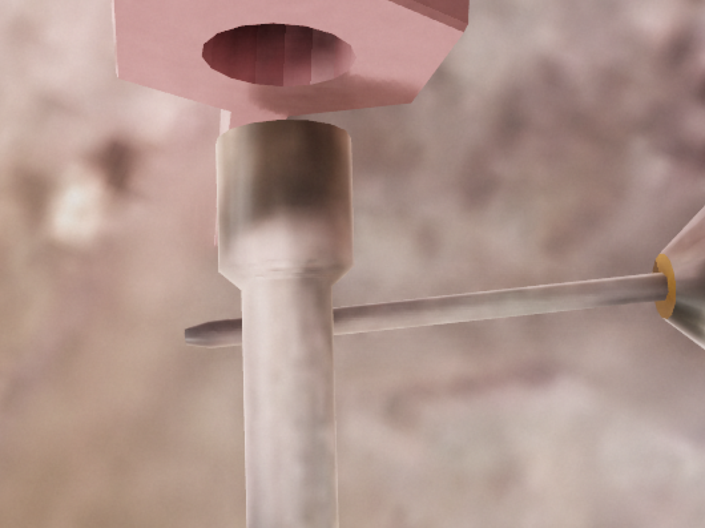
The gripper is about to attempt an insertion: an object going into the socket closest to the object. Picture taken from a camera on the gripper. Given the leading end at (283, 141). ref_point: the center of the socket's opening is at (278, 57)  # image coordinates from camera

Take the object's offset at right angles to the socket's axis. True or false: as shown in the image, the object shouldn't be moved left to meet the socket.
False

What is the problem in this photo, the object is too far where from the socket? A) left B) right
B

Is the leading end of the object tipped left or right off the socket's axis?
Left

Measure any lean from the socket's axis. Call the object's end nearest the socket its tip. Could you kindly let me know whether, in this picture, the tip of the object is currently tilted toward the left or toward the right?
The tip is tilted toward the left.

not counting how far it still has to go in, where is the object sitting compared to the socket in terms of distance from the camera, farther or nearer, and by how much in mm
farther, 7 mm

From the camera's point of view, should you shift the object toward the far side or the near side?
The near side
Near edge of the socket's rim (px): (279, 23)
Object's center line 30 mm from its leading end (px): (291, 481)
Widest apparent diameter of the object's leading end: 136 px
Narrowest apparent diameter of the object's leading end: 42 px
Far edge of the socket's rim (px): (277, 86)
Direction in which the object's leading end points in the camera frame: [-0.02, -1.00, 0.04]
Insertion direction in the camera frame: [0.04, -1.00, 0.05]
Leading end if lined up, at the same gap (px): (276, 113)
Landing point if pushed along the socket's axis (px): (285, 90)
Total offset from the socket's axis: 0.7 cm
